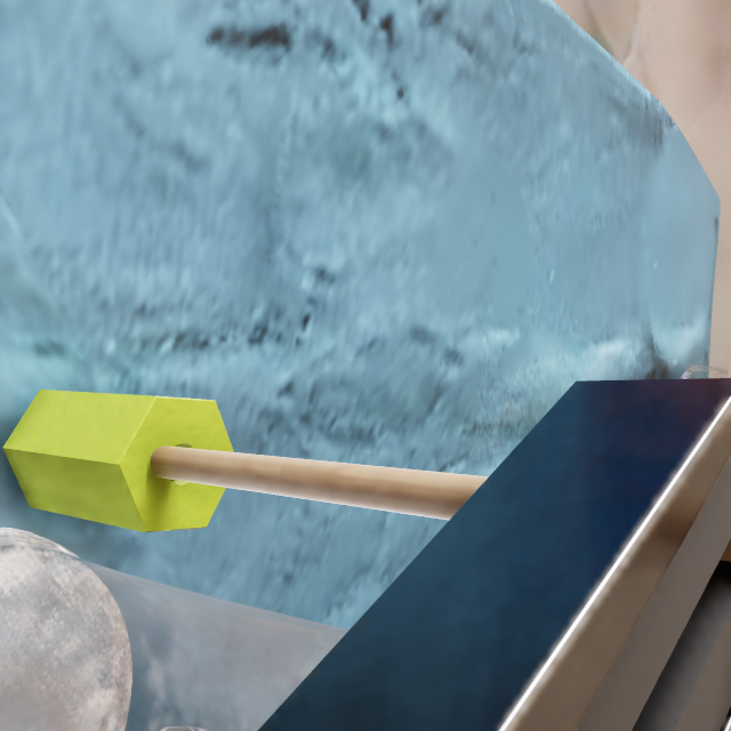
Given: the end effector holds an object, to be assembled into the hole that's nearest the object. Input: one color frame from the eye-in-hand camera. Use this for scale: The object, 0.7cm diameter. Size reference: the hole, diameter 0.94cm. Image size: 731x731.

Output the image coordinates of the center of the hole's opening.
[182, 464]
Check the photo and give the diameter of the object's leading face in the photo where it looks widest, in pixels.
32
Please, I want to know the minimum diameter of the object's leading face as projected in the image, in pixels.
28
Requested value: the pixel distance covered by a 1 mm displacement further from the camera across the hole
3.5
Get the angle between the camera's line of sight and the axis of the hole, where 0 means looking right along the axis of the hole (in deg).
39
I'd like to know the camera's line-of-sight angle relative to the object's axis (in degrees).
29
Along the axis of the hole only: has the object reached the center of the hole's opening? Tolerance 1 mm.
yes
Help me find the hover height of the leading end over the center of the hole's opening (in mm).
1
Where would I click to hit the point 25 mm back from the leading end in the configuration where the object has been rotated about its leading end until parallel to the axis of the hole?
[241, 472]
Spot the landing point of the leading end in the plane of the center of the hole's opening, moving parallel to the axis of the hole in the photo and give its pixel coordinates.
[160, 461]
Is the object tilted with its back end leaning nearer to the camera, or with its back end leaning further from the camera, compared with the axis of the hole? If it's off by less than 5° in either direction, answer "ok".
nearer
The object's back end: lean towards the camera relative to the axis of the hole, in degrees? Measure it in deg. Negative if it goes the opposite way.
9
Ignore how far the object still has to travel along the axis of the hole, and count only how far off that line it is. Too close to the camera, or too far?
Too close.
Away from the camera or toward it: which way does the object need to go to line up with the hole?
away
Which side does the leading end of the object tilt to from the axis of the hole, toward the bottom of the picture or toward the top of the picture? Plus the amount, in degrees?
0°
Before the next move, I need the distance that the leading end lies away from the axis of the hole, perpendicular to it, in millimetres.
6
